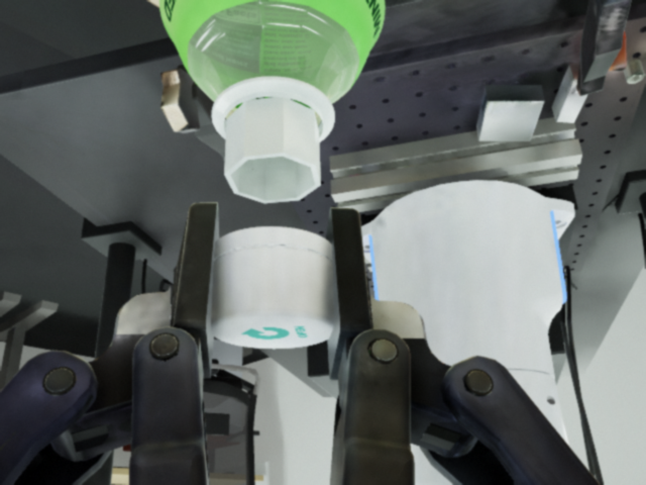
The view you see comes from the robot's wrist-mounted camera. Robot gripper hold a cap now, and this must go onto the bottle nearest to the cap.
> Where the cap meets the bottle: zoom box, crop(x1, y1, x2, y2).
crop(120, 60, 450, 390)
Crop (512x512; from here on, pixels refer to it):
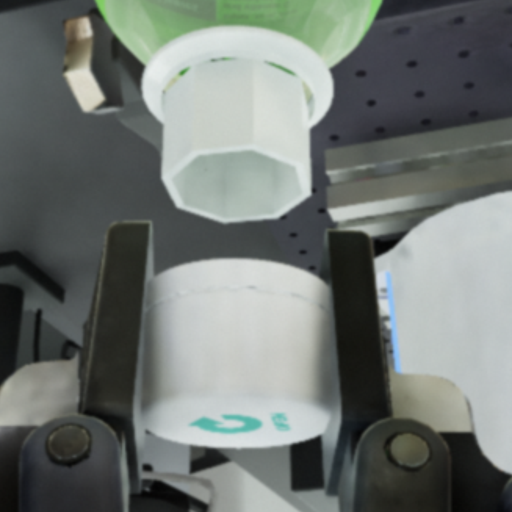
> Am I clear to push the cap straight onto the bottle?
Not yet. Move the cap 2.4 mm towards the camera. Then guide it straight on.
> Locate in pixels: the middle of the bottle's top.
(237, 186)
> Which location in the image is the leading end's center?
(238, 297)
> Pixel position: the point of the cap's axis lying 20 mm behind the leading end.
(237, 420)
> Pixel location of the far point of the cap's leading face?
(238, 332)
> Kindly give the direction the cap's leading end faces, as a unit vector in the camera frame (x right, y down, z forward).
[-0.02, -0.91, 0.41]
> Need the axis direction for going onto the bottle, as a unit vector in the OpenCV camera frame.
[-0.03, -0.90, 0.43]
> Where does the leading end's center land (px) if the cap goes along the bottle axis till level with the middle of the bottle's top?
(238, 194)
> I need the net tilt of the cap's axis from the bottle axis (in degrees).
1 degree
